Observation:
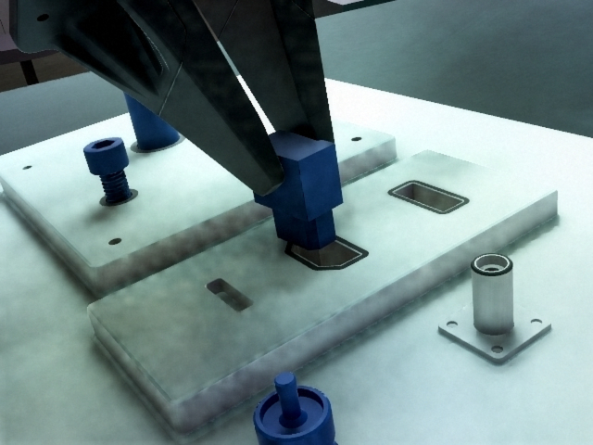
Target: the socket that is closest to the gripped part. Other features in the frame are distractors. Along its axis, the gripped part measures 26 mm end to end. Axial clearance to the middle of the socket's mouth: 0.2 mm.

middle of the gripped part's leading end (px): (304, 237)
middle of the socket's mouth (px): (321, 249)
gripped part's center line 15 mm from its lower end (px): (295, 185)
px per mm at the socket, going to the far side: 2.0
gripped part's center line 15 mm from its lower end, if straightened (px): (295, 185)
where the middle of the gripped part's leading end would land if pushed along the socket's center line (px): (304, 238)

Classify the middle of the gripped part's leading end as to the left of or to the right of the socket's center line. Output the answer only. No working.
left

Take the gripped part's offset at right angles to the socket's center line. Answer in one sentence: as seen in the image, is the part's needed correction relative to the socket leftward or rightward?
Its needed correction is rightward.

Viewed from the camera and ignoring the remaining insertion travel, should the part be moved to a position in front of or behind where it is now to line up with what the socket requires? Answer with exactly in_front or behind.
in_front

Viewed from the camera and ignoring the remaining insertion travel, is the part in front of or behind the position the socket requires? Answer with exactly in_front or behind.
behind

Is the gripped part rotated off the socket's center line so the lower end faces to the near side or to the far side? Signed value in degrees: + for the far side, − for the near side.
-1
